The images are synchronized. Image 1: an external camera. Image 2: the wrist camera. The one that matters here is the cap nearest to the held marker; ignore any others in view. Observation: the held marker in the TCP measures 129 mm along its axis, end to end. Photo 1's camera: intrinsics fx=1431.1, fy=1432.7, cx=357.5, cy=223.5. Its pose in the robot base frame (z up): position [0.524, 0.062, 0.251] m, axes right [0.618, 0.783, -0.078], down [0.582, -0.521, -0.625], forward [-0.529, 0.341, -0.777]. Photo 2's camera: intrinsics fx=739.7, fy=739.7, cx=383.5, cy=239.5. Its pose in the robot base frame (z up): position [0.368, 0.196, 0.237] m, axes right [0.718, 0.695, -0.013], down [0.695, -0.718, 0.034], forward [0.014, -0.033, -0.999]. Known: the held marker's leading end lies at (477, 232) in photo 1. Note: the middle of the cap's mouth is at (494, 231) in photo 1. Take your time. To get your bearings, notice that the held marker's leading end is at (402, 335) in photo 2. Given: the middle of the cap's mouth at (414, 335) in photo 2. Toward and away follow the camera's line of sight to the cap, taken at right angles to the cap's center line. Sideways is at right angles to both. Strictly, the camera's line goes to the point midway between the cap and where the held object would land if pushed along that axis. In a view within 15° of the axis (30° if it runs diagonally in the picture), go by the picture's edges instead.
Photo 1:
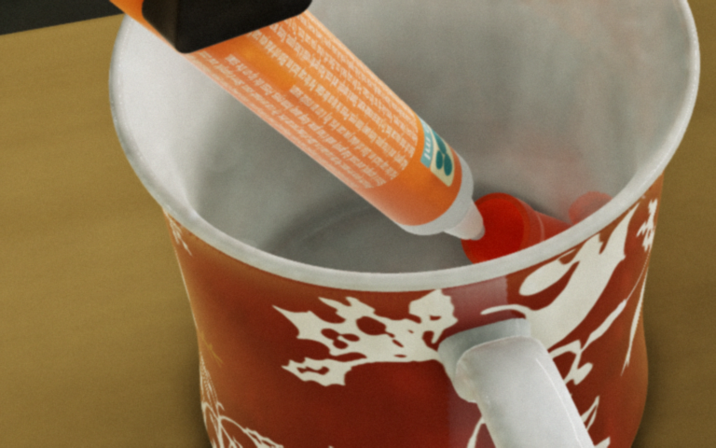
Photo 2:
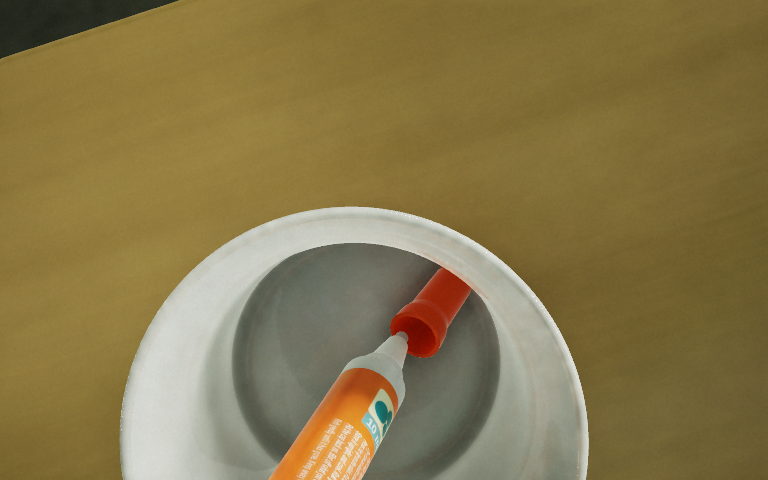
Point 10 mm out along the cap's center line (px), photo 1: (468, 224)
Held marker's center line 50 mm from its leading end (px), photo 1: (372, 141)
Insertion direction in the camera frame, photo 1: [0.57, 0.14, 0.81]
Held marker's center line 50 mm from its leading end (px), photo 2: (335, 447)
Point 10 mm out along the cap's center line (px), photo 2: (398, 357)
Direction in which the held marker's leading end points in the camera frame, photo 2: [0.32, -0.38, 0.87]
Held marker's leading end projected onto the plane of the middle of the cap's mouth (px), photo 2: (404, 333)
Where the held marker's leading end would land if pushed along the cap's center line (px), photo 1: (480, 233)
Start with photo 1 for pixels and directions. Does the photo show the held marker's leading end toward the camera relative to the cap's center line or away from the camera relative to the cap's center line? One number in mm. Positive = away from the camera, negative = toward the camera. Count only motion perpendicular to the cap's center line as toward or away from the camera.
2.9
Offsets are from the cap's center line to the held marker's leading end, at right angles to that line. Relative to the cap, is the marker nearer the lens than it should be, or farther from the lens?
Farther
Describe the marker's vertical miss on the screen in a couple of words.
Too far down
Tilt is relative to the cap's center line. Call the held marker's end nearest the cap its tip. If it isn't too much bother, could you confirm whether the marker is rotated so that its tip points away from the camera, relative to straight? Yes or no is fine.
Yes
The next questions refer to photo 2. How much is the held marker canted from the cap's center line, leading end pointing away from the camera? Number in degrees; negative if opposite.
12
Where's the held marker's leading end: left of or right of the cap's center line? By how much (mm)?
Left, 2.6 mm
